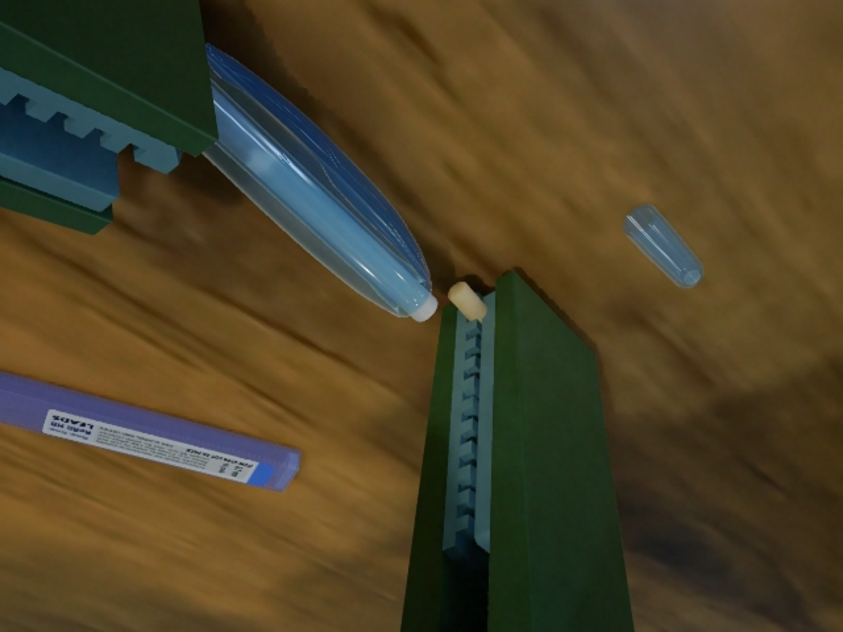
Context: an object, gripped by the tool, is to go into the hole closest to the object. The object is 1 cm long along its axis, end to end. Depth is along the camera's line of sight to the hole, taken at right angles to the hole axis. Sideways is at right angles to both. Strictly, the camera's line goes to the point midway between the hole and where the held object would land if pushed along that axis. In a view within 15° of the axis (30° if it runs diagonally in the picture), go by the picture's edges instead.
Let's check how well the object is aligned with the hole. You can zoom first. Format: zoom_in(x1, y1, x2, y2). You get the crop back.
zoom_in(390, 210, 550, 370)
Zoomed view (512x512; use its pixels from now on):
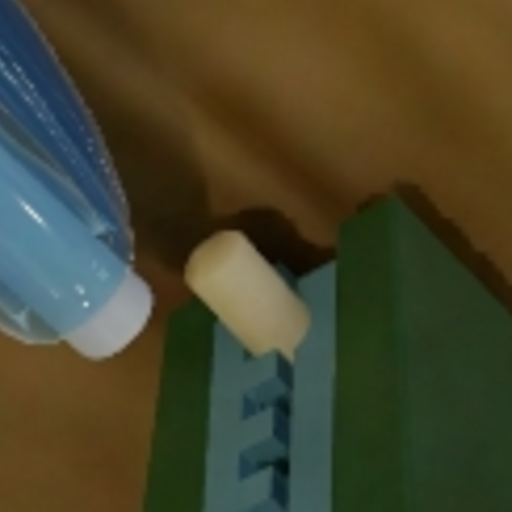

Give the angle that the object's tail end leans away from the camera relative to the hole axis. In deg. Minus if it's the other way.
-4.2

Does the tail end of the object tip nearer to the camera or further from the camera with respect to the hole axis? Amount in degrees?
nearer, 4.2 deg
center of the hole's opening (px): (117, 321)
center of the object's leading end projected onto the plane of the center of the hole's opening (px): (134, 181)
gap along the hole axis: 5.7 mm
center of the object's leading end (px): (210, 253)

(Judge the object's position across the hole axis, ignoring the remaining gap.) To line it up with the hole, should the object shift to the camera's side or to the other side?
the camera's side

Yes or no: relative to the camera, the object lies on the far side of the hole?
Yes

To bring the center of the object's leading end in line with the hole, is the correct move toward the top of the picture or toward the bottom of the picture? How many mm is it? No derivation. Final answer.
down, 5.3 mm

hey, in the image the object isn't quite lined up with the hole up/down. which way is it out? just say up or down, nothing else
up
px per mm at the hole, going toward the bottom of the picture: 22.1

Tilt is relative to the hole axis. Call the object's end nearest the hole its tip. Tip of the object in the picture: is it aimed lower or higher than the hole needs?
higher

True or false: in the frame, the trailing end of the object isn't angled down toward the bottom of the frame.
False
